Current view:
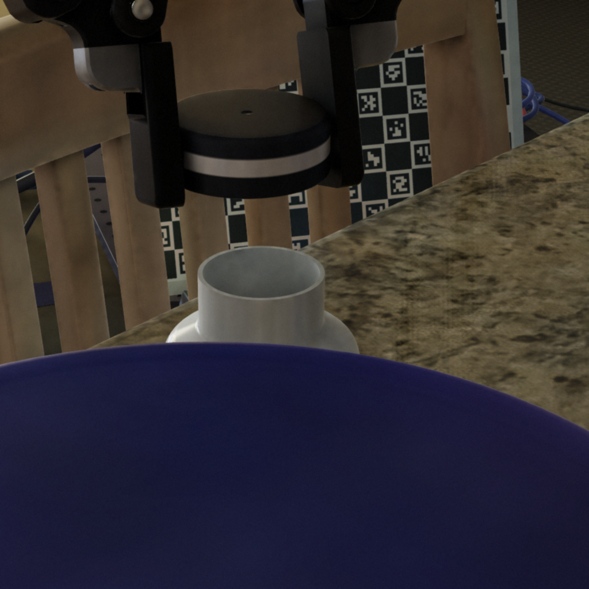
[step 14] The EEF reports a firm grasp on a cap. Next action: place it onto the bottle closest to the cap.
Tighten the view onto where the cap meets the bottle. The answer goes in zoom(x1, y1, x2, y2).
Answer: zoom(100, 80, 370, 350)
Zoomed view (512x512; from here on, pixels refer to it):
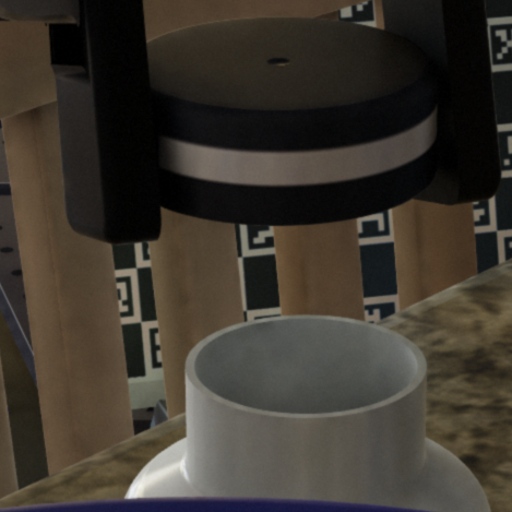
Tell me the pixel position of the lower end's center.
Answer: [279, 170]
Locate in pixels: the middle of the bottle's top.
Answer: [306, 364]
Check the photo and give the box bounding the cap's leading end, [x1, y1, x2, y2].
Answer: [122, 117, 436, 228]
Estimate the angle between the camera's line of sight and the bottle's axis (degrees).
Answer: 64.8 degrees
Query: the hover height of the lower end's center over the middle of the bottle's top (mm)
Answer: 26.8 mm
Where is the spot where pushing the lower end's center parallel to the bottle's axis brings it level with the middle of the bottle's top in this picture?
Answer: [280, 361]
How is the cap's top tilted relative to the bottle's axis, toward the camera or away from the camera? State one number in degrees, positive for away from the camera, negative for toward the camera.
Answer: 0.8
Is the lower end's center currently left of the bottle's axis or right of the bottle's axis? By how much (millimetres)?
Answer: left, 3.3 mm
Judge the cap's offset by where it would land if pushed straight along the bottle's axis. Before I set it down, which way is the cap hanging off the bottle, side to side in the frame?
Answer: Left
